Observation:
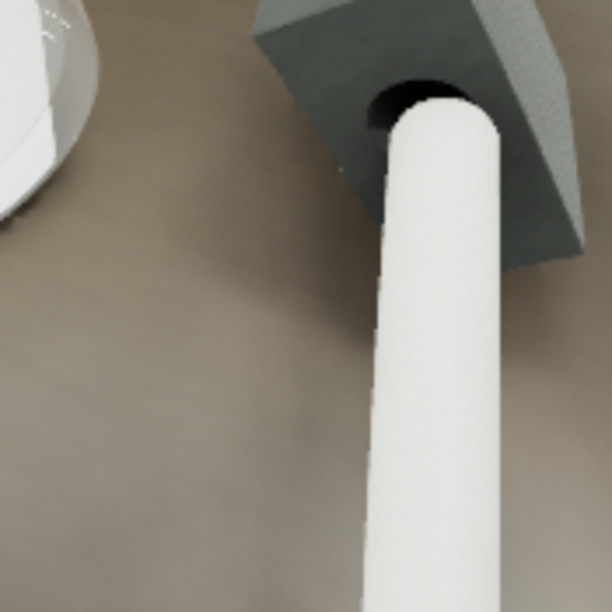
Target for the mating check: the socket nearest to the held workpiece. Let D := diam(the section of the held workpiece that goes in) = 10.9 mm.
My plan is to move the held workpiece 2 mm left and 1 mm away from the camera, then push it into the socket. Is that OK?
Not yet. Swing the held workpiece's back end 10° toward the camera, pivoting on its leading end. Then make that move, and slide it straight in.
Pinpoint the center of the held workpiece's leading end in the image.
(445, 123)
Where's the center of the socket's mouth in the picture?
(422, 120)
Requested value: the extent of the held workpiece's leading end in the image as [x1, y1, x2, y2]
[397, 92, 492, 153]
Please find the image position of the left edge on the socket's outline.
(365, 120)
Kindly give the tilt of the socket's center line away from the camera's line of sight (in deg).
30°
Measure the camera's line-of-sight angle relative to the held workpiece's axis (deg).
40°
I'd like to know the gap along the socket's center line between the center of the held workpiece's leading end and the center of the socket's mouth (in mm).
1 mm
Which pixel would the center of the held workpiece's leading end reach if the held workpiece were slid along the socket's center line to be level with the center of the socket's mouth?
(445, 117)
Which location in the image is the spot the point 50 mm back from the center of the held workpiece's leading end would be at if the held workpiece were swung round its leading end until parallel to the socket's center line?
(438, 415)
